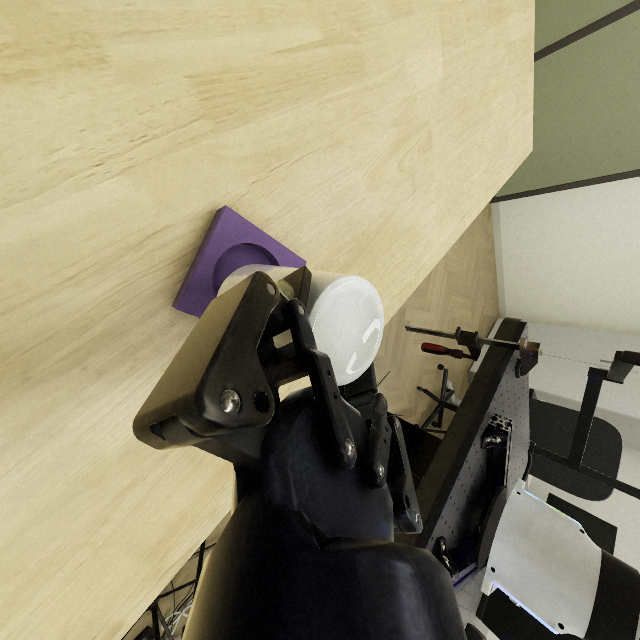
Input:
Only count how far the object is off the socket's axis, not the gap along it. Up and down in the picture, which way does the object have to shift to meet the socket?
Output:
Up

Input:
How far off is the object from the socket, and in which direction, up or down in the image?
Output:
26 mm down

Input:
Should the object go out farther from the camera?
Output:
Yes

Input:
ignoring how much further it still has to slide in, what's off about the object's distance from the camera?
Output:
it's too close

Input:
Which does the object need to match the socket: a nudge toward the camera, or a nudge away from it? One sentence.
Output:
It needs a nudge away from the camera.
